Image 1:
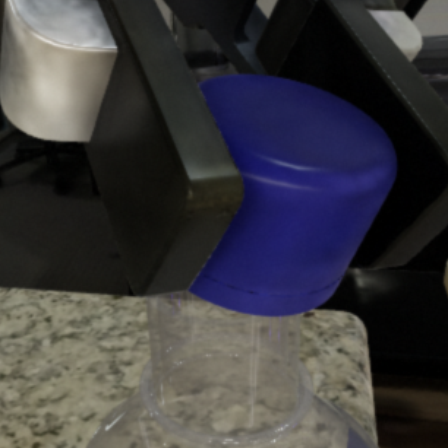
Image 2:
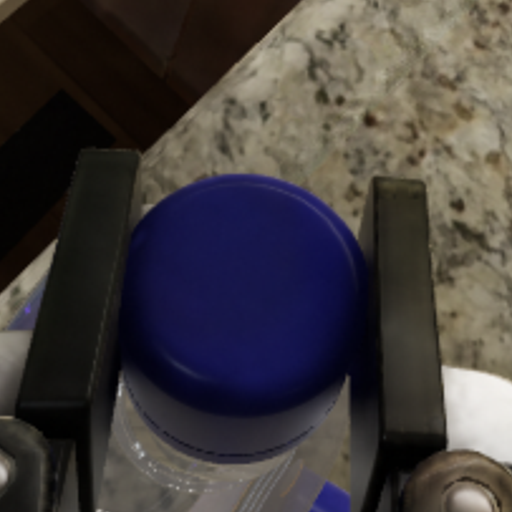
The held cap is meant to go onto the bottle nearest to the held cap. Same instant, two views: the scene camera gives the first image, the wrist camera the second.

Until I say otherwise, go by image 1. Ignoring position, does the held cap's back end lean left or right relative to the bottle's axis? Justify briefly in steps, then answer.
Leading end at (241, 246)
20 mm back along its center line: (284, 131)
If it were straight, that would be at (241, 117)
The difference has a component of 41.8 px right
At about 7.65 px/mm, that's 41.8 / 7.65 = 5.5 mm
Its back end leans asin(5.5 / 20) = 16° that way, so its leading end points left
Answer: Right
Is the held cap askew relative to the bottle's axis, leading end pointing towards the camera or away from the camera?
Away
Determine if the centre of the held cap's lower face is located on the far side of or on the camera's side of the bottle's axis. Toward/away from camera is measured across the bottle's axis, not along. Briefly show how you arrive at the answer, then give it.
Leading end at (241, 246), bottle at (221, 282)
Gap along the axis ≈ 8.2 mm
Pushed straight on, it lands at (241, 292)
Its miss has a component of 9.4 px towards the camera
Scale that way ≈ 3.2 px/mm
Offset = 9.4 / 3.2 = 2.9 mm
Answer: Camera's side
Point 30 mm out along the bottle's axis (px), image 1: (217, 100)
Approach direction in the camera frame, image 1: [0.10, 0.88, 0.46]
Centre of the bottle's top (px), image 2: (230, 383)
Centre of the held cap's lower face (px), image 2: (235, 347)
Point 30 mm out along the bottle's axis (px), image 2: (278, 374)
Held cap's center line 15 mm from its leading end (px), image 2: (242, 300)
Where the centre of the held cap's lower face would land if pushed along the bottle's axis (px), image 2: (224, 351)
